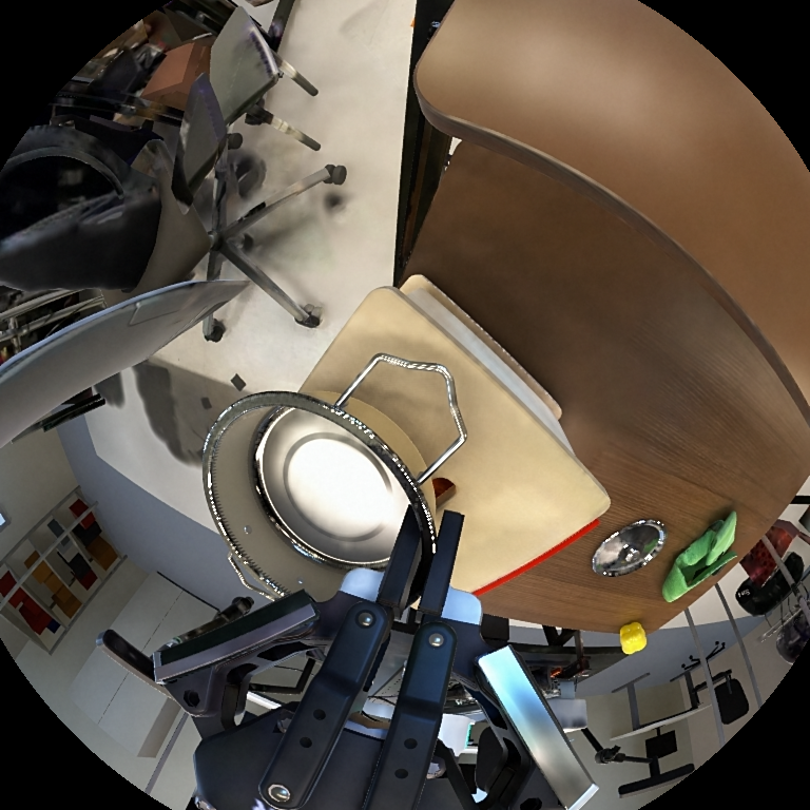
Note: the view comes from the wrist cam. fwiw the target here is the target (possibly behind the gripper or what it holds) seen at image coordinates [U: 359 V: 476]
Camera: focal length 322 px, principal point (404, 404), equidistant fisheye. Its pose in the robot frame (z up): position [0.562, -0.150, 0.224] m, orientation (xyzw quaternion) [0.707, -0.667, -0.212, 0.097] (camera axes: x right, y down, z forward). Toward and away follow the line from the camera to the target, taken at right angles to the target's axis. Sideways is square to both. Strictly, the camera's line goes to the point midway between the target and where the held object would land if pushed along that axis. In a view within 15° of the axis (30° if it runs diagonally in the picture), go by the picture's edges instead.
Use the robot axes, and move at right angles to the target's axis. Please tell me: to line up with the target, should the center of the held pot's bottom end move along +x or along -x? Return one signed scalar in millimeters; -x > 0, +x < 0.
1.1
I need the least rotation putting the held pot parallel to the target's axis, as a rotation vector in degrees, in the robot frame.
[5, -11, 0]
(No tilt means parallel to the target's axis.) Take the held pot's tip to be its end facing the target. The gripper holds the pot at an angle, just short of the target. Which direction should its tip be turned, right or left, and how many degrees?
Left, 9.4 degrees
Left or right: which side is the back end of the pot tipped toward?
Left
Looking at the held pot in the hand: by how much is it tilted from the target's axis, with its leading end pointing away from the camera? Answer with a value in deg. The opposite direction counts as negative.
8.2
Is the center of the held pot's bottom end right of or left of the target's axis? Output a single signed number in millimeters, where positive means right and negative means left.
-6.9
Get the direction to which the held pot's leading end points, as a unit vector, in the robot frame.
[-0.20, -0.09, -0.98]
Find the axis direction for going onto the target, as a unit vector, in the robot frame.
[0.00, 0.00, -1.00]
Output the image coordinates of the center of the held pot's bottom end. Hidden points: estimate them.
(335, 490)
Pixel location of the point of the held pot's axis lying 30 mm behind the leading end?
(299, 527)
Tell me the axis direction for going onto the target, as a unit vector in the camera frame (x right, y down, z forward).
[0.17, -0.42, 0.89]
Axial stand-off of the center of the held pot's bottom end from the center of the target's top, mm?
13.4 mm
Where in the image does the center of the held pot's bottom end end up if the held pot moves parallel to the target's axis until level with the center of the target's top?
(344, 472)
